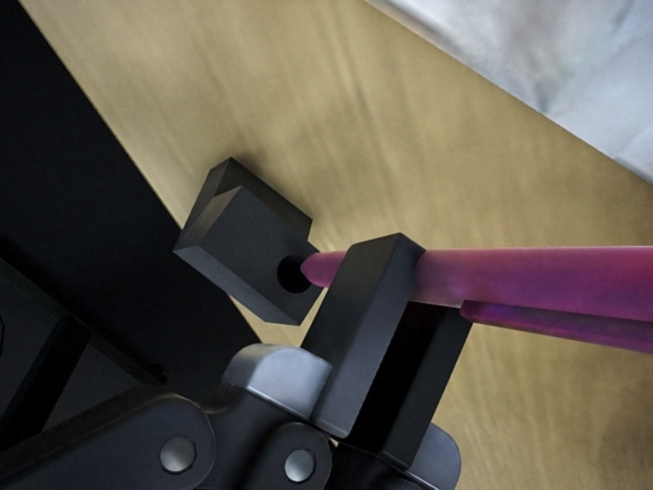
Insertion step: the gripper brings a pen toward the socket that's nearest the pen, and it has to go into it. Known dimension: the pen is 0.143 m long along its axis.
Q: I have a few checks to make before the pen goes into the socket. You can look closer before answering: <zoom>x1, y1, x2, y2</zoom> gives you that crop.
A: <zoom>260, 200, 380, 320</zoom>
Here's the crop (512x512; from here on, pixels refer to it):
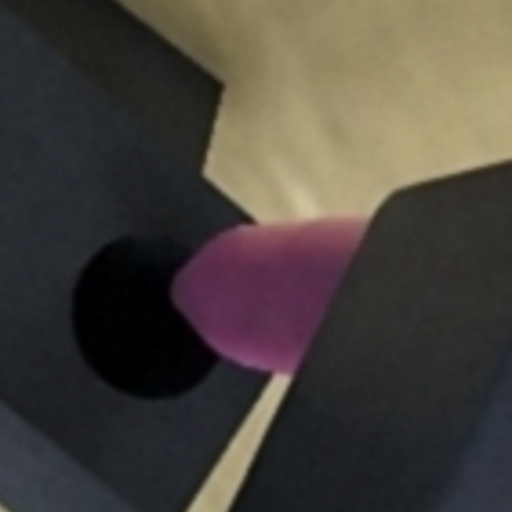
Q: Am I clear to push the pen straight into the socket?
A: Not yet. Tilt the pen's tail end 2.8 degrees toward the top of the picture and 6.7 degrees to the far side, pivoting on its leading end. Move the pen 2 mm toward the bottom of the picture and 2 mm to the near side. Then slide it straight in.
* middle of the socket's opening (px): (150, 316)
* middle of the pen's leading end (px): (189, 291)
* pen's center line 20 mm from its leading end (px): (295, 298)
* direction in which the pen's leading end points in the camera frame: [-0.37, 0.01, 0.93]
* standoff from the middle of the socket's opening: 2 mm
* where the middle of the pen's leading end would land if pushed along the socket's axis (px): (176, 292)
